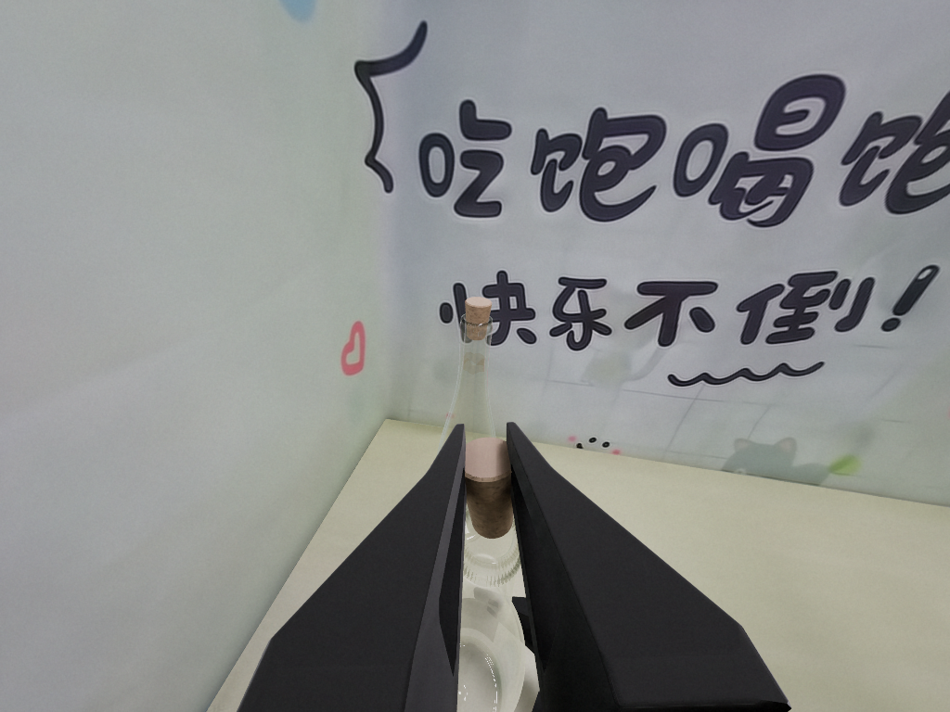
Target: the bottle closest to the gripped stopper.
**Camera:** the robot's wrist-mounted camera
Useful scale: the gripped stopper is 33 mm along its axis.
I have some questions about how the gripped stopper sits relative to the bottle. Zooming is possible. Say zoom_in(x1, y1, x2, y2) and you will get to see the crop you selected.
zoom_in(420, 410, 590, 580)
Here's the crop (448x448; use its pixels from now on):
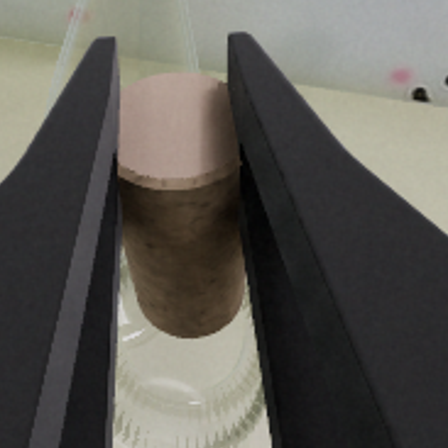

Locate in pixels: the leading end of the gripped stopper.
[190, 290]

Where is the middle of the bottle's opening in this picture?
[183, 312]

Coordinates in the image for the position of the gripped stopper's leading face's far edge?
[199, 244]

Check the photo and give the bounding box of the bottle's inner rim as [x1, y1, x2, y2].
[114, 245, 253, 389]

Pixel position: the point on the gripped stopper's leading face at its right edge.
[245, 297]

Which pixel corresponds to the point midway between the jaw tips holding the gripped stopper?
[172, 66]

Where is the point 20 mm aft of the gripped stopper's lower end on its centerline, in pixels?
[181, 193]

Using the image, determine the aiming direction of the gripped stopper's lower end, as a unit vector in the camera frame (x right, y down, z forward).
[0.09, 0.92, 0.38]

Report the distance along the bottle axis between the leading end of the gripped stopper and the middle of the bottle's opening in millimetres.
5.5 mm

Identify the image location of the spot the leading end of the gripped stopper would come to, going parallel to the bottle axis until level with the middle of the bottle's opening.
[187, 309]

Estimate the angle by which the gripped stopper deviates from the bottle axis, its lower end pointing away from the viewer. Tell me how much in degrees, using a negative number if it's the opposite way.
-7

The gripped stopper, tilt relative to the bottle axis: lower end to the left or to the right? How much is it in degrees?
10° right

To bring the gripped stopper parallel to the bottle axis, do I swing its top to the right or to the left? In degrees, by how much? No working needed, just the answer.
10° right
